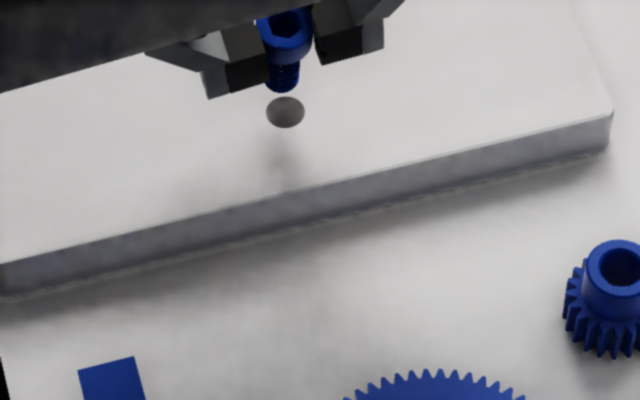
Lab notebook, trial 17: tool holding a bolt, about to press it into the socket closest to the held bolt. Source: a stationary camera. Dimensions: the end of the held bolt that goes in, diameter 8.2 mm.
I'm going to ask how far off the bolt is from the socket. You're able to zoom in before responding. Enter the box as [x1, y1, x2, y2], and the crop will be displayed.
[170, 0, 350, 180]
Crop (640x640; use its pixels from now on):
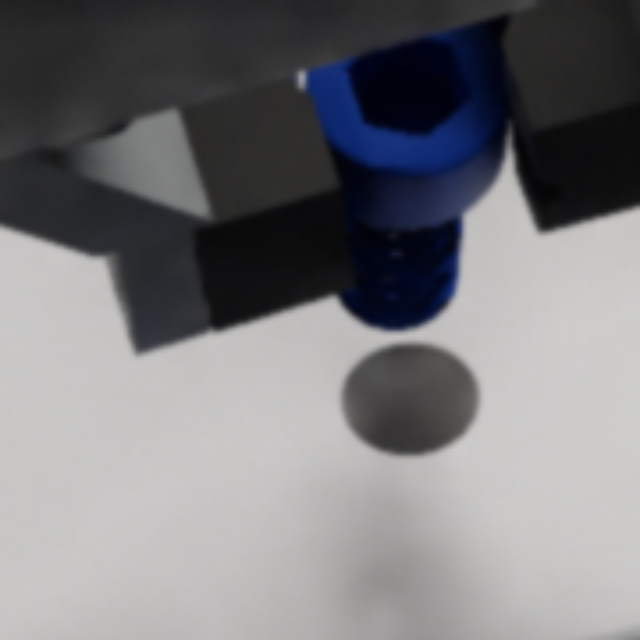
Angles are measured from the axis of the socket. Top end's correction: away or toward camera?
away
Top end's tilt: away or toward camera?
toward
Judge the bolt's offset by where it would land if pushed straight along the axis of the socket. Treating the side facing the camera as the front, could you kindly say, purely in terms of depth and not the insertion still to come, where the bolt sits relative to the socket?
Behind it
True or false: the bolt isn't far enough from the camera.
False
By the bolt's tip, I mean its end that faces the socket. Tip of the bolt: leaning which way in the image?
Left
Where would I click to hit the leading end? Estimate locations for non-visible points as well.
(395, 277)
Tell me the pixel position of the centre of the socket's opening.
(410, 398)
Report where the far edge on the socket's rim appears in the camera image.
(407, 343)
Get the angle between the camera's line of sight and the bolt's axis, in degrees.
25.4°
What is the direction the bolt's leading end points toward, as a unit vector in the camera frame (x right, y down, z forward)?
[-0.05, 0.37, 0.93]
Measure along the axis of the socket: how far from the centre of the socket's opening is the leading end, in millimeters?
11 mm
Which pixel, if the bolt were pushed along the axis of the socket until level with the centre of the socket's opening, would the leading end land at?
(400, 380)
